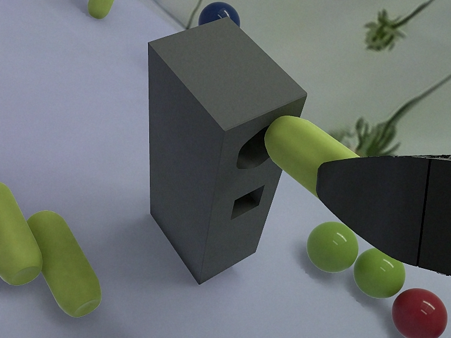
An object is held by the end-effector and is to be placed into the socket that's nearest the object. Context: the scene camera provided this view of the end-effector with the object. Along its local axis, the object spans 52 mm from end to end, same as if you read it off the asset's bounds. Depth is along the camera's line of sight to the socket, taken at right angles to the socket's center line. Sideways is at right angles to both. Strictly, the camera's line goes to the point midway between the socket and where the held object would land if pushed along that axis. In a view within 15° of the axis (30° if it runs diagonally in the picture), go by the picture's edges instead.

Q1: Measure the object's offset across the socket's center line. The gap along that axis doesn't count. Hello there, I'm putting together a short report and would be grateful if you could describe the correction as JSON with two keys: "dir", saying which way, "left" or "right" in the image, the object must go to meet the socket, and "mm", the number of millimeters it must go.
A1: {"dir": "left", "mm": 9}

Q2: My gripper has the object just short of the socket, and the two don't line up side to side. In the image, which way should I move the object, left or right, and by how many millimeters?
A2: Left, 9 mm

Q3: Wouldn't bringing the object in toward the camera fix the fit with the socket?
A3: No

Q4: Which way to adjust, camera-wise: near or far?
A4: Far.

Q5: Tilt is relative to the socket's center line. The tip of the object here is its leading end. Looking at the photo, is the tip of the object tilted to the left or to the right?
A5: To the left.

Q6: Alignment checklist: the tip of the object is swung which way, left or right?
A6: left

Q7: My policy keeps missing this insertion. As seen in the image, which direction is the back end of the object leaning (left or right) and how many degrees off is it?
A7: Right, 8 degrees

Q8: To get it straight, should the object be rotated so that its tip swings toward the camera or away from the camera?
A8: Toward the camera

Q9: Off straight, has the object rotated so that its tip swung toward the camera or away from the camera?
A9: Away from the camera

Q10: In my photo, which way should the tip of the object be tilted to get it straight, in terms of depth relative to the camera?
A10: Toward the camera
